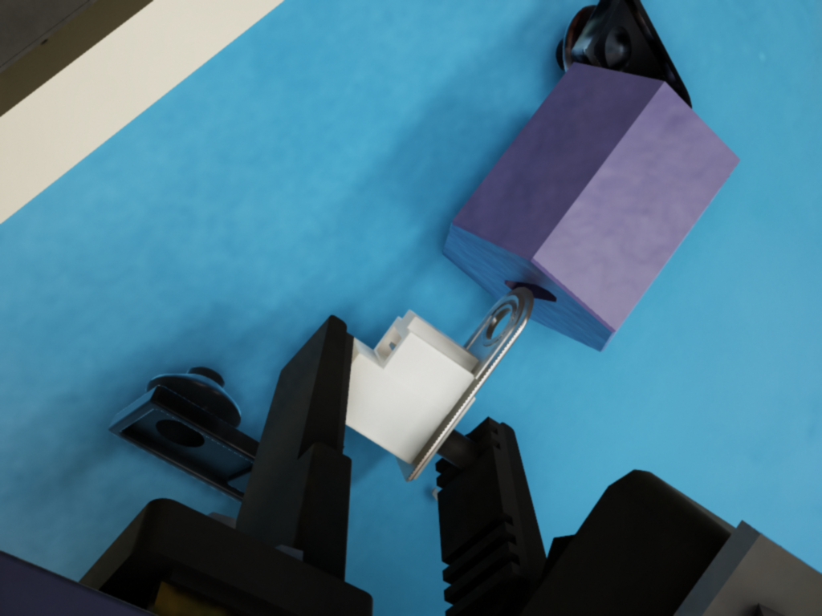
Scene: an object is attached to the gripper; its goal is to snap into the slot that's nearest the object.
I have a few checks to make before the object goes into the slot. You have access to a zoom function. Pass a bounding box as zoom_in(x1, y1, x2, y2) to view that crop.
zoom_in(340, 220, 670, 550)
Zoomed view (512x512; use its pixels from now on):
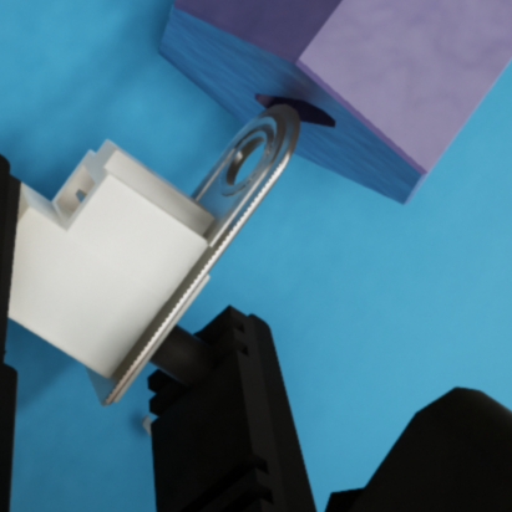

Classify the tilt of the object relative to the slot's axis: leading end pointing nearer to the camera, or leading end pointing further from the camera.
Nearer

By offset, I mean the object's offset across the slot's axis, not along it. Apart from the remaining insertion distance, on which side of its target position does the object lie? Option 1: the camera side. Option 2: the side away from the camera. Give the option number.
1

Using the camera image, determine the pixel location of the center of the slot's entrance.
(292, 109)

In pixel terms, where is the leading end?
(291, 107)

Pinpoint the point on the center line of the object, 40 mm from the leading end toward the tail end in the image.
(94, 372)

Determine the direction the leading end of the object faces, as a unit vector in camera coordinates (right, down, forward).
[0.59, -0.81, -0.07]

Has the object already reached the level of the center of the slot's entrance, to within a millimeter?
Yes

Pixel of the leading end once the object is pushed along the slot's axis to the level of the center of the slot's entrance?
(293, 104)

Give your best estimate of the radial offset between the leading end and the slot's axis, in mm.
2.6 mm
